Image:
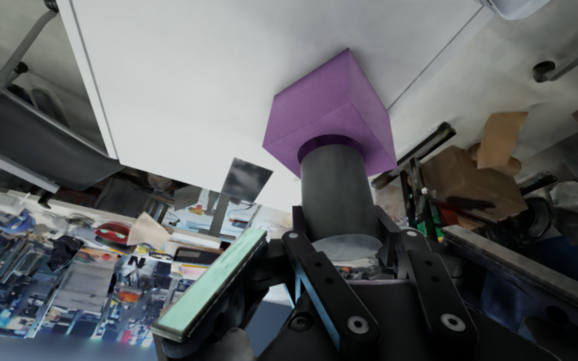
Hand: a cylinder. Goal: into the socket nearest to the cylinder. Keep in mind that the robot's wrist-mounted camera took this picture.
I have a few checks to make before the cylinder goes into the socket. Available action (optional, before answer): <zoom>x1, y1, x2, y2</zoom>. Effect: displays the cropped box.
<zoom>230, 90, 420, 280</zoom>
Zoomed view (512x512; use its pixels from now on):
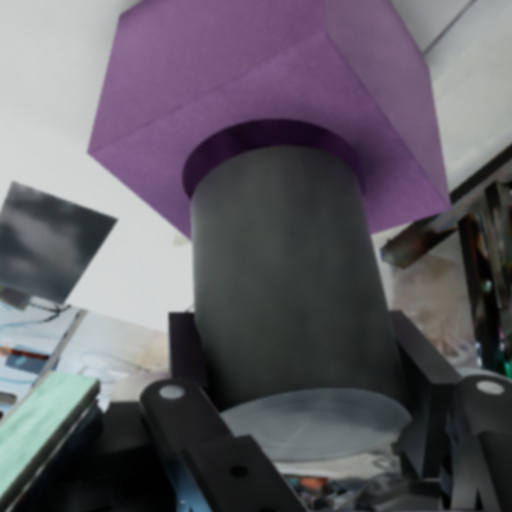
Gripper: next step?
Tilt the cylinder's back end 7 deg left, pivoting on its leading end. Move the cylinder 2.8 mm to the near side. Then guide it straight in.
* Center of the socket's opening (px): (272, 184)
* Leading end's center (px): (273, 201)
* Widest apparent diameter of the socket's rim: 185 px
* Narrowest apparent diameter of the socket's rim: 119 px
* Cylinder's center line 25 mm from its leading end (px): (284, 281)
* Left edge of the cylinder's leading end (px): (190, 208)
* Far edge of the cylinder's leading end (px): (272, 249)
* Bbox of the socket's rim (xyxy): [182, 118, 366, 237]
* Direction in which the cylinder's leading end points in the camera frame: [-0.01, -0.81, 0.58]
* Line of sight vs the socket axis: 50 deg
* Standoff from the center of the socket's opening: 3.4 mm
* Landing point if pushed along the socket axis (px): (274, 191)
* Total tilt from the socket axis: 7 deg
